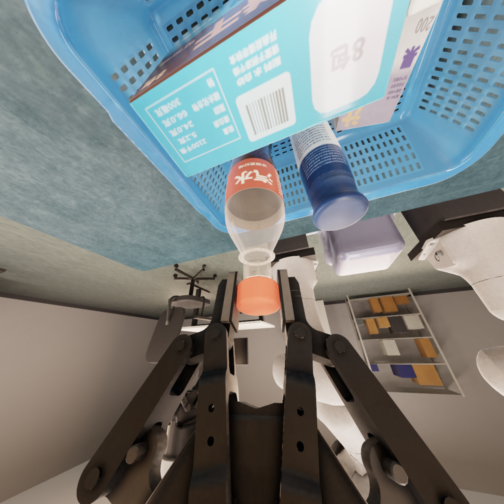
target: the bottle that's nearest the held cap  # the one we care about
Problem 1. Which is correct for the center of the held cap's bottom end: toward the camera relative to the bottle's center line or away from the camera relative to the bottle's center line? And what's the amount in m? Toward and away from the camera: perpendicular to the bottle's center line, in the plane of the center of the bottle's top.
Unclear from this view: probably between 0.0170 m toward and 0.0060 m toward. I'd look again from closer, or from another side.

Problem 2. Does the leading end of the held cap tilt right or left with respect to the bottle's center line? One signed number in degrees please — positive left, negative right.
-1

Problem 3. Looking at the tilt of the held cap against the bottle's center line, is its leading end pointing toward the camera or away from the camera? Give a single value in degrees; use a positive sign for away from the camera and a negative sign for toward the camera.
11

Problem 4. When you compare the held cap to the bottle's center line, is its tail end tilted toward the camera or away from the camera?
Toward
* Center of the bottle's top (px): (257, 280)
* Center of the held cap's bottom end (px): (257, 286)
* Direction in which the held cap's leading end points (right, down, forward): [0.00, -0.76, 0.65]
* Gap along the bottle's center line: 0.0099 m
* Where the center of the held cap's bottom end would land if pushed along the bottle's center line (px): (257, 273)
